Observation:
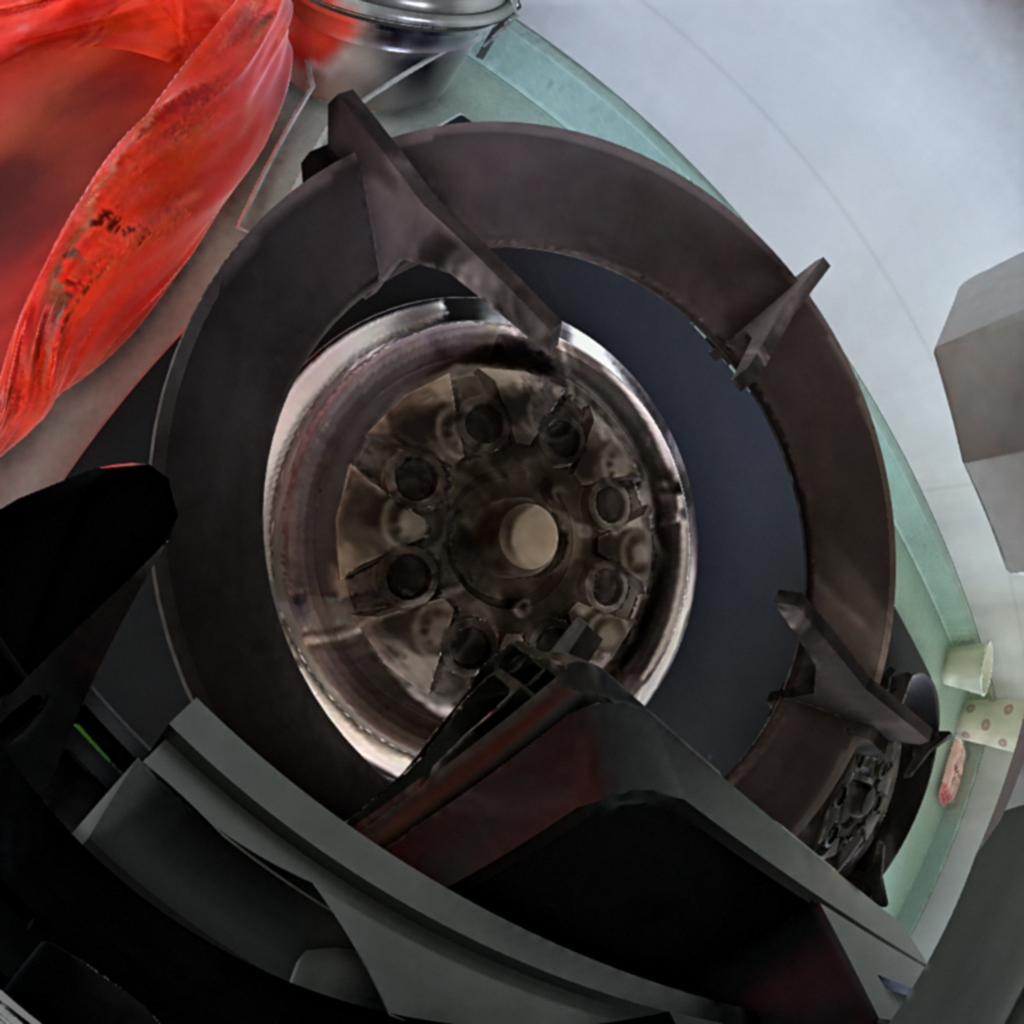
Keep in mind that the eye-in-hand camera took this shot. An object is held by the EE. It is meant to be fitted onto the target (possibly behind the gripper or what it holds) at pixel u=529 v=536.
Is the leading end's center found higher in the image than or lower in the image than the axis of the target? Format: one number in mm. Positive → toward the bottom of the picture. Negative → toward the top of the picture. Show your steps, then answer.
Leading end at (595, 518), target at (529, 536)
Gap along the axis ≈ 43.5 mm
Pushed straight on, it lands at (532, 527)
Its miss has a component of 8.1 px toward the top of the picture
Scale that way ≈ 2.53 px/mm
Offset = 8.1 / 2.53 = 3.2 mm
Answer: -3.2
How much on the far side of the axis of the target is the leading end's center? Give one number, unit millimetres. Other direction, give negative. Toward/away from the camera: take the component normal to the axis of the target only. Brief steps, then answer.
Leading end at (595, 518), target at (529, 536)
Gap along the axis ≈ 43.5 mm
Pushed straight on, it lands at (532, 527)
Its miss has a component of 4.2 px to the far side
Scale that way ≈ 2.24 px/mm
Offset = 4.2 / 2.24 = 1.9 mm
Answer: 1.9
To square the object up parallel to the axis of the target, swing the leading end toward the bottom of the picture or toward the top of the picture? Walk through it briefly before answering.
Leading end at (595, 518)
50 mm back along its center line: (700, 471)
If it were straight, that would be at (709, 501)
The difference has a component of 30.7 px toward the top of the picture
At about 4.09 px/mm, that's 30.7 / 4.09 = 7.5 mm
Its tail end leans asin(7.5 / 50) = 9° that way, so its leading end points toward the bottom of the picture
Answer: up
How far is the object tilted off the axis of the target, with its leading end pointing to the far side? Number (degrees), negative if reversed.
1
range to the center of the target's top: 20.3 cm
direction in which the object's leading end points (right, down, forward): [-0.38, 0.24, 0.89]
